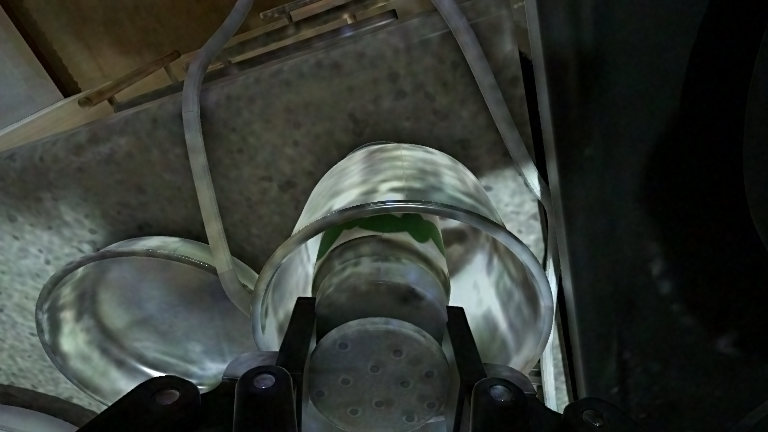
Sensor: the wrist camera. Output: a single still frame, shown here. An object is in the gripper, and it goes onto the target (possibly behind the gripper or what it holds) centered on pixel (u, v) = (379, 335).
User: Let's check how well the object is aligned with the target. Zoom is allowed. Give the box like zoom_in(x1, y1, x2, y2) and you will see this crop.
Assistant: zoom_in(230, 162, 500, 432)
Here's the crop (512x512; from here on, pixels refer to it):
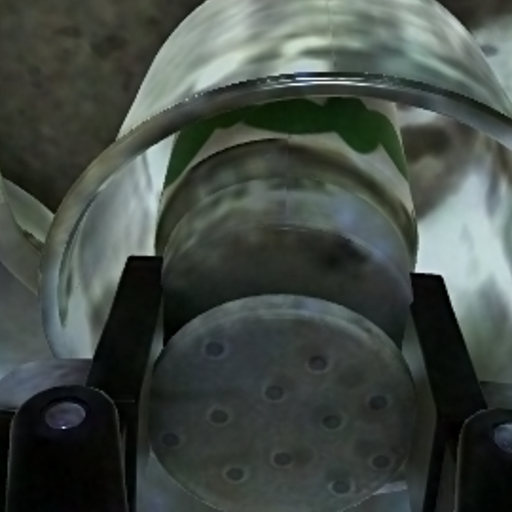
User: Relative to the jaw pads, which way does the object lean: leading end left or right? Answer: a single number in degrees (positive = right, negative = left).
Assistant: 1
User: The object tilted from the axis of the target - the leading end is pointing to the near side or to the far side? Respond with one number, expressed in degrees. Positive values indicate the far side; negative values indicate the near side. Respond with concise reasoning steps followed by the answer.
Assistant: Leading end at [281, 400]
10 mm back along its center line: [280, 453]
If it were straight, that would be at [279, 460]
The difference has a component of 6.1 px to the near side
At about 4.74 px/mm, that's 6.1 / 4.74 = 1.3 mm
Its tail end leans asin(1.3 / 10) = 7° that way, so its leading end points to the far side
=> 7
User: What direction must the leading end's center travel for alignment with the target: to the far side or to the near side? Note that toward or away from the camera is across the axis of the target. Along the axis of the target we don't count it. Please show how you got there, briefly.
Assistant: Leading end at [281, 400], target at [284, 328]
Gap along the axis ≈ 11.4 mm
Pushed straight on, it lands at [282, 341]
Its miss has a component of 13.4 px to the far side
Scale that way ≈ 4.58 px/mm
Offset = 13.4 / 4.58 = 2.9 mm
=> Near side
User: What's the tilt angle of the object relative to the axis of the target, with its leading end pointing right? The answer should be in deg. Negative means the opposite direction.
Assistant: 0
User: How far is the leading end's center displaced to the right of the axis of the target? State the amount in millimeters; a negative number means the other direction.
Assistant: -0.2
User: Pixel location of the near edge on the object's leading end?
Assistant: [283, 289]
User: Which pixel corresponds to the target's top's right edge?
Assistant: [416, 331]
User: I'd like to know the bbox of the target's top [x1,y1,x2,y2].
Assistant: [152, 226, 415, 415]
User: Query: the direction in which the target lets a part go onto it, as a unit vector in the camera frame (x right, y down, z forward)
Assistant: [0.01, -0.52, 0.86]
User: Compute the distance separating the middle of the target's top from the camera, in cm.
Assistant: 14.0 cm
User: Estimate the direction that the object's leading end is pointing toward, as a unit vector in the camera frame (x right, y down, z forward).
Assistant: [0.00, -0.40, 0.91]
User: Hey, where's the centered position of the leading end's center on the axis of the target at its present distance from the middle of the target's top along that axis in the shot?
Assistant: [282, 386]
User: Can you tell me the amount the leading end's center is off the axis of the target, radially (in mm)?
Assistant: 2.9
